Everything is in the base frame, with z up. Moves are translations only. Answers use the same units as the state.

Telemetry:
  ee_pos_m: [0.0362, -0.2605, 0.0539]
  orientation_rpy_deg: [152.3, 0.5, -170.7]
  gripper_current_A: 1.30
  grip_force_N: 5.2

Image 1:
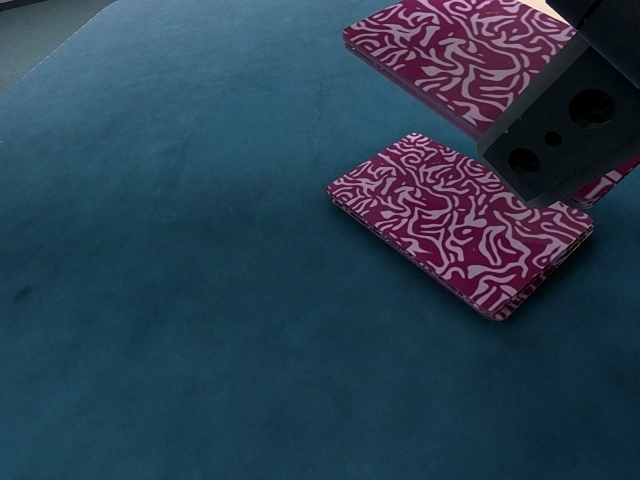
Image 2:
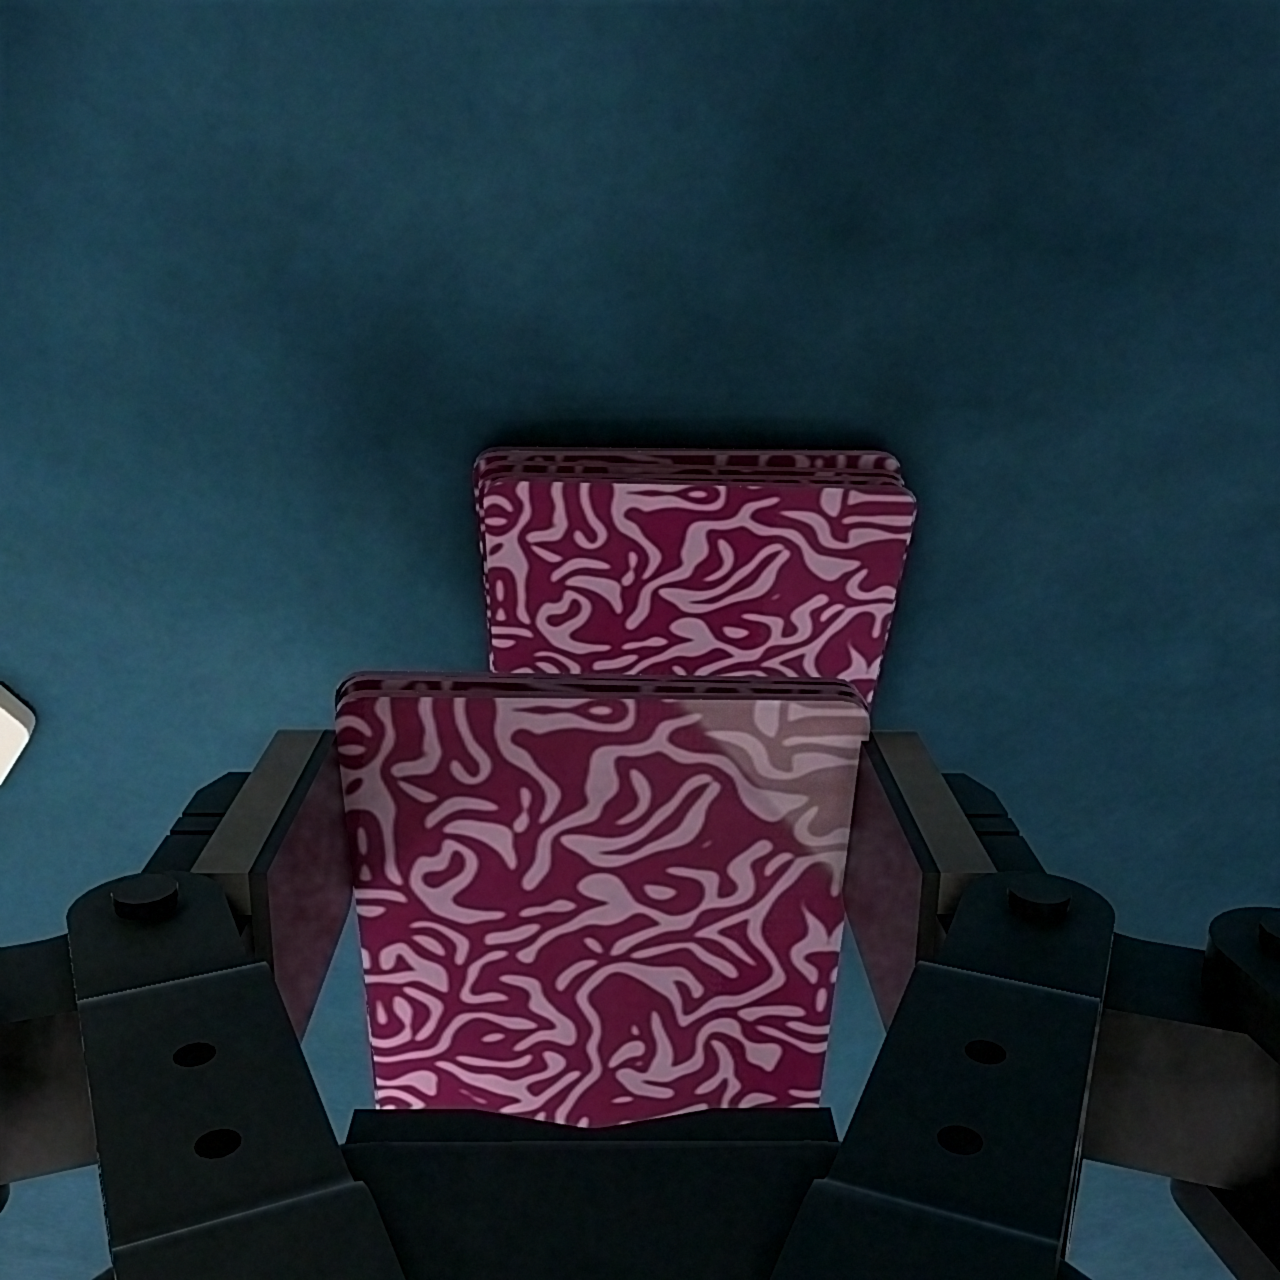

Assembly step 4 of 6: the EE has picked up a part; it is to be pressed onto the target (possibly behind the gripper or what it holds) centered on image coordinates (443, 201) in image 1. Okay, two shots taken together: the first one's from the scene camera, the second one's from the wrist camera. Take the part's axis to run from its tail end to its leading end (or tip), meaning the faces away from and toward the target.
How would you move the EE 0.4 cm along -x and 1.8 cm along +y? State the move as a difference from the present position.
[-0.0040, 0.0180, 0.0000]

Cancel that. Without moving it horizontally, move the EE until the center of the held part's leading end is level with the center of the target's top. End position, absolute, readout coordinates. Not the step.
[0.0362, -0.2605, 0.0055]
